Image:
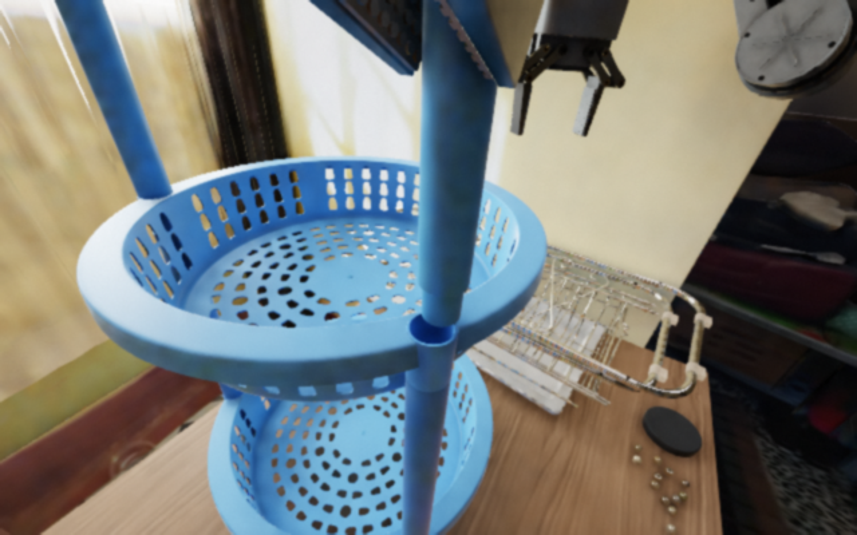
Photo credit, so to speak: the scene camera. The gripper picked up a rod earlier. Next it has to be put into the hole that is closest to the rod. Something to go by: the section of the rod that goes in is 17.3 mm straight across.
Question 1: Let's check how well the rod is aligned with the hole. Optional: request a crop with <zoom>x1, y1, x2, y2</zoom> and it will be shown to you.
<zoom>340, 210, 520, 390</zoom>
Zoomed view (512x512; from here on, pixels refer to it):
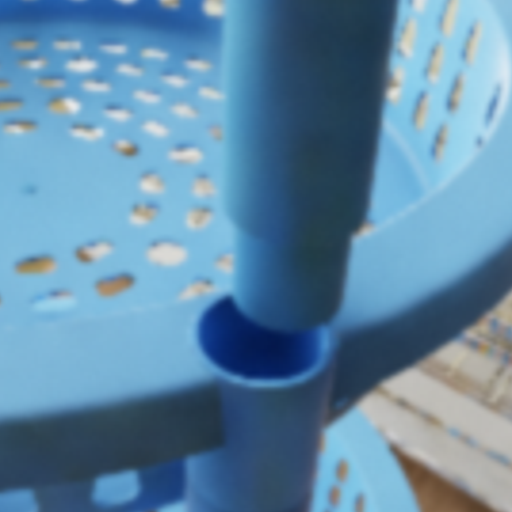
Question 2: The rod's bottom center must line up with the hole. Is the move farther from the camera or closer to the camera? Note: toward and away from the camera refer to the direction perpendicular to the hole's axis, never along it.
closer
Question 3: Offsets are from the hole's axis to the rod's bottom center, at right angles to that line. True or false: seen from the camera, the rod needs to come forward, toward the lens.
True
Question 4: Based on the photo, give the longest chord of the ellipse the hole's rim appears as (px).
128
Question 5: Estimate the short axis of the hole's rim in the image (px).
87
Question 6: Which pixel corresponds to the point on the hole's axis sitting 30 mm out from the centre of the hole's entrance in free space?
[276, 168]
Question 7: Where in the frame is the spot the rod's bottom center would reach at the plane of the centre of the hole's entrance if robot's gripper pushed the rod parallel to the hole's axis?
[285, 314]
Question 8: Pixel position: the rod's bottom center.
[287, 293]
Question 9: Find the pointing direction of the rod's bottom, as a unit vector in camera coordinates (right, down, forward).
[-0.04, 0.81, 0.59]
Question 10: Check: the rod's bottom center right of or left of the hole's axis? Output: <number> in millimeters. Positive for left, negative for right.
-3.2
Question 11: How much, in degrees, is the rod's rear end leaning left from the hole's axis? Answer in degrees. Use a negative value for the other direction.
1
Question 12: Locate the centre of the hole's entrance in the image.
[262, 333]
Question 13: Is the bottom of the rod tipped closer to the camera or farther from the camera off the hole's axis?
farther
